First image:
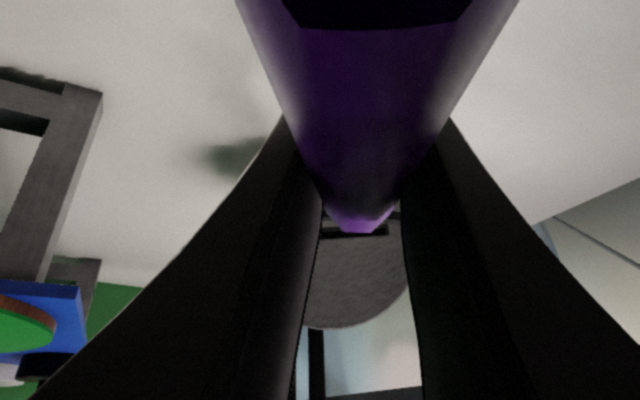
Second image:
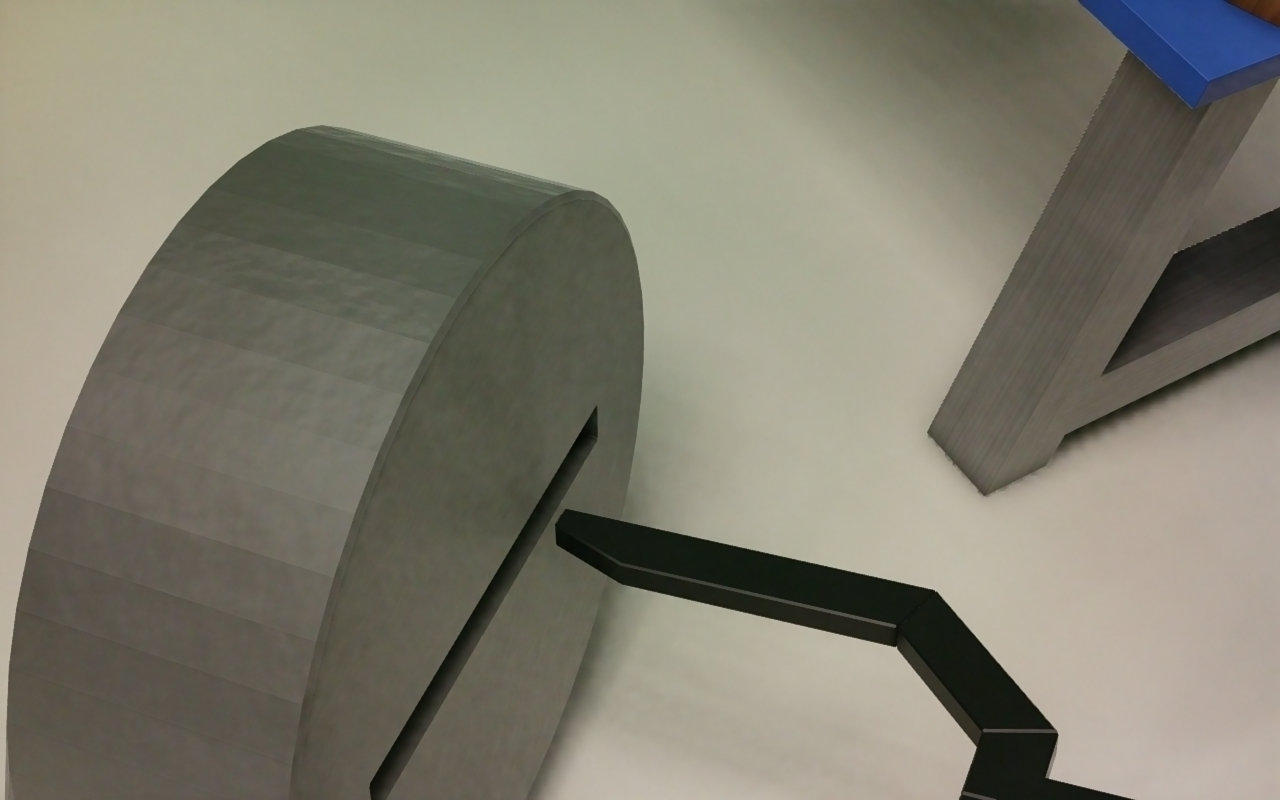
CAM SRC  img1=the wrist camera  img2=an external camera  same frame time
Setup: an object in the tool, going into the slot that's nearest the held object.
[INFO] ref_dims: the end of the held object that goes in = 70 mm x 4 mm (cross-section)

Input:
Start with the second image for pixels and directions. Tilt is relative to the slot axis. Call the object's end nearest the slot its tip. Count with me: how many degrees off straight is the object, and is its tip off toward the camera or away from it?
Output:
3.0 degrees, away from the camera.

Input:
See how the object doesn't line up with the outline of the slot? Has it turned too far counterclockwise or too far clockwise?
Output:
clockwise

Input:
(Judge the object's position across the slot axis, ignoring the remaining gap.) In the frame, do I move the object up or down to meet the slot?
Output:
up

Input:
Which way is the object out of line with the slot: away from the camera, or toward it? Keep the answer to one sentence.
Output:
It is out of line toward the camera.

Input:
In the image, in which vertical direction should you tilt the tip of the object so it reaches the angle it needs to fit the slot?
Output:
Up
